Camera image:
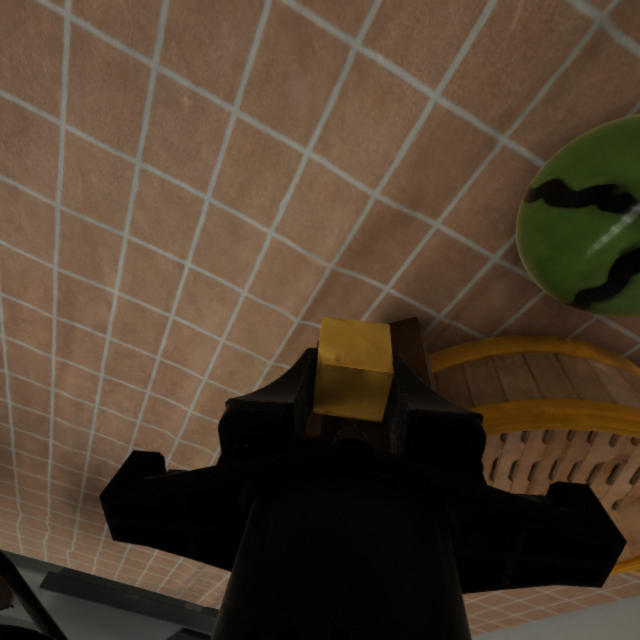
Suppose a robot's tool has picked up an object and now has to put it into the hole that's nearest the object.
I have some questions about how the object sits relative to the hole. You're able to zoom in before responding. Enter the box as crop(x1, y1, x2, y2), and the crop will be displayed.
crop(270, 320, 450, 500)
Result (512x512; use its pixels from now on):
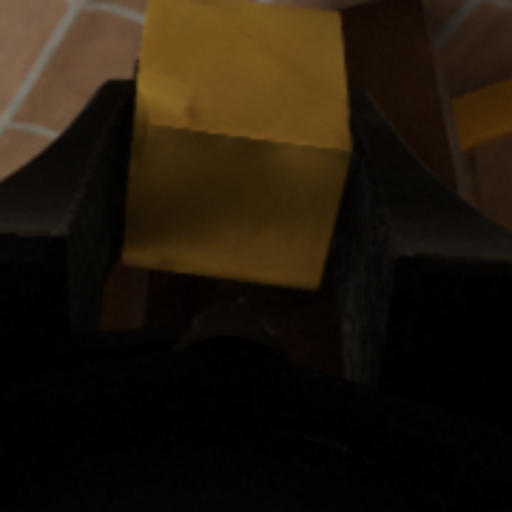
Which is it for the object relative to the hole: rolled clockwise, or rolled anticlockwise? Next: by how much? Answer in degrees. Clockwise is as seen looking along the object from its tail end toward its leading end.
0.1° clockwise
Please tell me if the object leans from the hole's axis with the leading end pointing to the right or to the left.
left
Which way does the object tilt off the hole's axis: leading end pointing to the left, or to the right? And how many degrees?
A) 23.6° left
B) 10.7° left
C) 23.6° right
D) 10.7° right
A
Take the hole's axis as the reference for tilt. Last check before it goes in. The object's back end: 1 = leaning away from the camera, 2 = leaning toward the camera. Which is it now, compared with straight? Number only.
2
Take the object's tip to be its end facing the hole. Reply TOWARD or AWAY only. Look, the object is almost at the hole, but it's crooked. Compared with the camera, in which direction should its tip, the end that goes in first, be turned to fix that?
TOWARD
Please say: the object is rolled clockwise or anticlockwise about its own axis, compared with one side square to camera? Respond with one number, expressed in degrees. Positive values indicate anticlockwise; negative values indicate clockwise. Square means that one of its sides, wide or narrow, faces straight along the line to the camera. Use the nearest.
5.5
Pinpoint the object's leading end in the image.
(223, 203)
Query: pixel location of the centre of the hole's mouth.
(240, 234)
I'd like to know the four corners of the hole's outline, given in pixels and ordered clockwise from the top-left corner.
(158, 180), (329, 145), (340, 301), (142, 333)
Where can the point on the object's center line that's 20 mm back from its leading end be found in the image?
(236, 126)
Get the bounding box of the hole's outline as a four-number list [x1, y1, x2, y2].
[142, 145, 340, 333]
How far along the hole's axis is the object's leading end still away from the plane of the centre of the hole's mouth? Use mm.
9.4 mm
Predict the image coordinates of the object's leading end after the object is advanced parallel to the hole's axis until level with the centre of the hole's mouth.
(239, 236)
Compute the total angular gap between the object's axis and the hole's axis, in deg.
25.5
